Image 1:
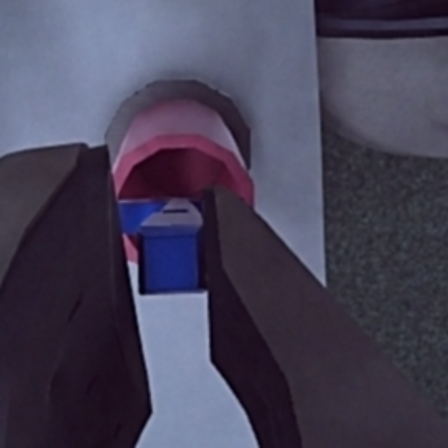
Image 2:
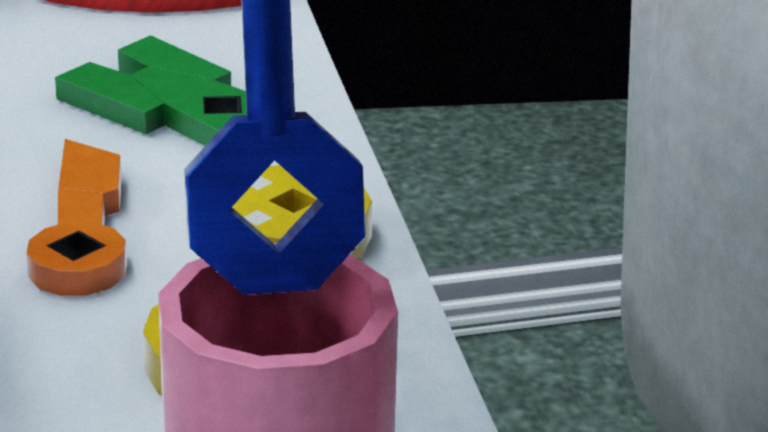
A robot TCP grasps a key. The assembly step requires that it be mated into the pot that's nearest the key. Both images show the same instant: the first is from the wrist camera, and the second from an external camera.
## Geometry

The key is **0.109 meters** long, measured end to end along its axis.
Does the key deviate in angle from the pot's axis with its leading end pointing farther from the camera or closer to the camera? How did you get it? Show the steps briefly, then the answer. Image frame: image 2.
If it were straight, the key would be seen about 58° from end-on
It's seen about 76° from end-on
Its rear end leans 76 - 58 = 18° farther from the camera, so its leading end points closer to the camera
So: Closer

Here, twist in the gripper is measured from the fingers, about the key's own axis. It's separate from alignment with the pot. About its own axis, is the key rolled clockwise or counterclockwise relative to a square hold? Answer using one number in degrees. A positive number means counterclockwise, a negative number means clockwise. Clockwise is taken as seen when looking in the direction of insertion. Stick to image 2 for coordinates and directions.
-2
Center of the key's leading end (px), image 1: [180, 210]
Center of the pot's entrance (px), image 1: [180, 207]
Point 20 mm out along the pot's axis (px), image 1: [181, 232]
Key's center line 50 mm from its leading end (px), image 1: [178, 223]
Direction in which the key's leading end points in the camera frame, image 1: [-0.02, 0.09, 1.00]
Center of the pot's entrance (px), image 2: [278, 301]
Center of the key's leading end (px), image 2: [278, 288]
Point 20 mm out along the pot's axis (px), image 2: [277, 213]
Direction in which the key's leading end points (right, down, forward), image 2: [0.03, 0.98, 0.22]
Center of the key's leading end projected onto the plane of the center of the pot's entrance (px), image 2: [278, 301]
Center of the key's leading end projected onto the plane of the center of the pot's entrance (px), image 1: [180, 207]
